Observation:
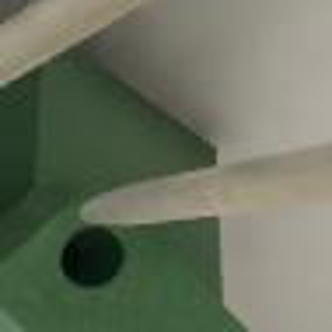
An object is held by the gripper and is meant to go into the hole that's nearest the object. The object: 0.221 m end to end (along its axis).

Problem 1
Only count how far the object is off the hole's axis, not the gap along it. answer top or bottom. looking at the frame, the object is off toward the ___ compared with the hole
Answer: top
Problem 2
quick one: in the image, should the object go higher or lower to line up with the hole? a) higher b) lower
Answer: b
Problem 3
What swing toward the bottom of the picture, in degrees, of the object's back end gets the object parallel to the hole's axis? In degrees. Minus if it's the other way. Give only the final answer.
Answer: 0
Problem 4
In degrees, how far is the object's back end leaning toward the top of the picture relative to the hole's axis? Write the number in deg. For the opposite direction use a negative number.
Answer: 0
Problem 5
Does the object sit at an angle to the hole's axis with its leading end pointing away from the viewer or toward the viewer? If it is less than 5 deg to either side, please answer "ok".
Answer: ok
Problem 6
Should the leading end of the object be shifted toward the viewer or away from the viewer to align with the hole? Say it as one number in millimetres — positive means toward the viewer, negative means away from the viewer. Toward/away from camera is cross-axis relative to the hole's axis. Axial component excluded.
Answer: 0
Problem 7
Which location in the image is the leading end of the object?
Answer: (88, 211)
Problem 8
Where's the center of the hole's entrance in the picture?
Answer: (92, 257)
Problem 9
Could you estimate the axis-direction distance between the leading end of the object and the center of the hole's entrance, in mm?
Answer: 0
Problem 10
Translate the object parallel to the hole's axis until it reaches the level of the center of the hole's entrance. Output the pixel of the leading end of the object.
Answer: (88, 211)
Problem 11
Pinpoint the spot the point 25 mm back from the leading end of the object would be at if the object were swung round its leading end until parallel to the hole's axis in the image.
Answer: (155, 200)
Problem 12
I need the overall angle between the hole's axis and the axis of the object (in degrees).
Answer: 1
